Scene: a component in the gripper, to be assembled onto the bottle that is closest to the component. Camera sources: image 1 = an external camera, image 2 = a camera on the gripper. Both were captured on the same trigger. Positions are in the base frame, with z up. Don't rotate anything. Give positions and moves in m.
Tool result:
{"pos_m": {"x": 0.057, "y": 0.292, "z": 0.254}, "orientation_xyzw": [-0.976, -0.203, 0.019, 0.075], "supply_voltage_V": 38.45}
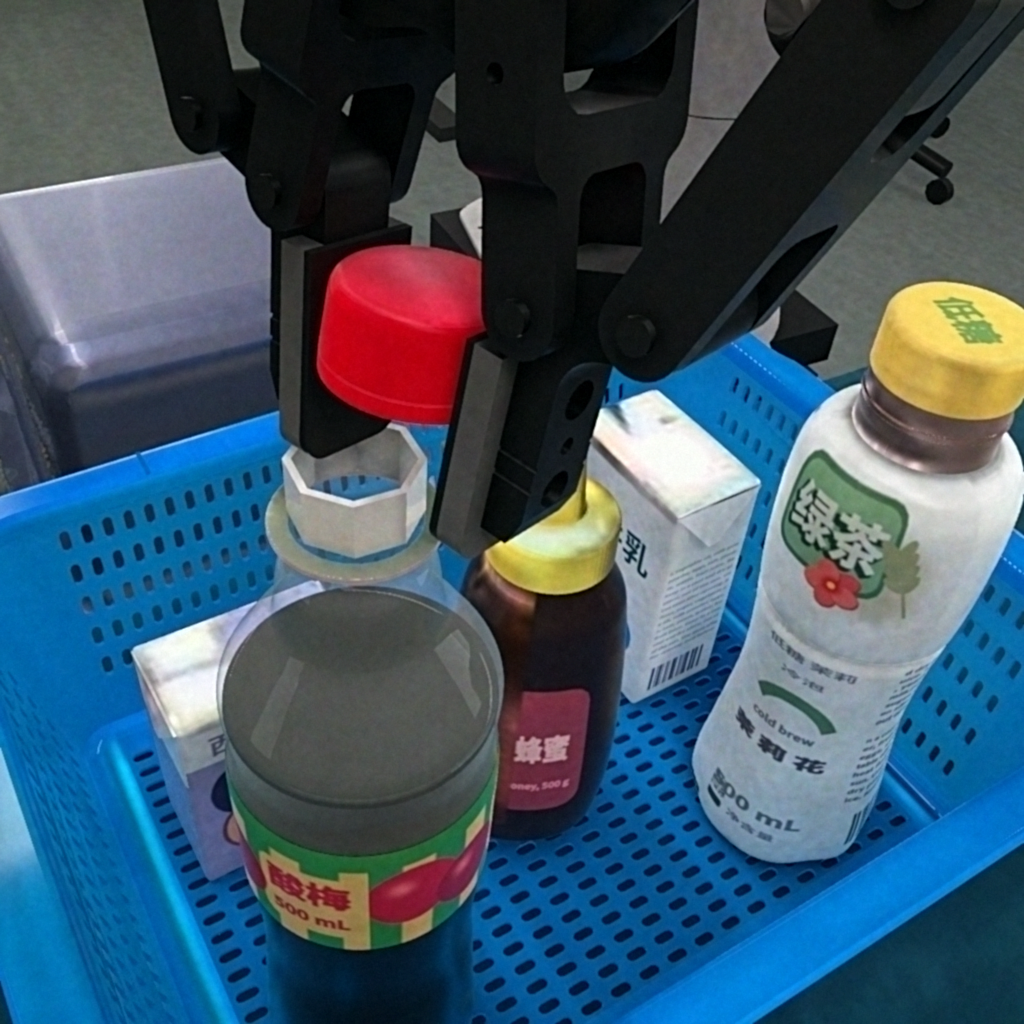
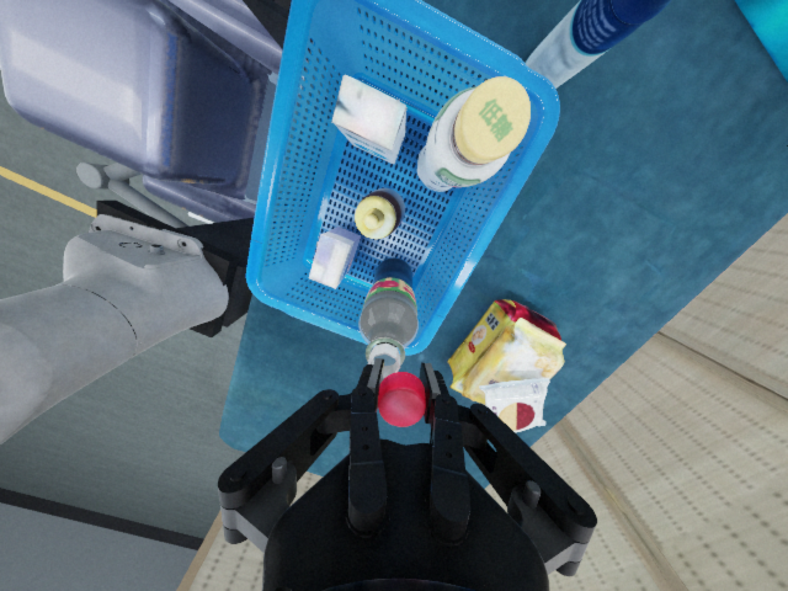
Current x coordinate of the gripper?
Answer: 0.057
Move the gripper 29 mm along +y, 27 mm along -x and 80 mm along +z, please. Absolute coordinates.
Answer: {"x": 0.030, "y": 0.321, "z": 0.334}
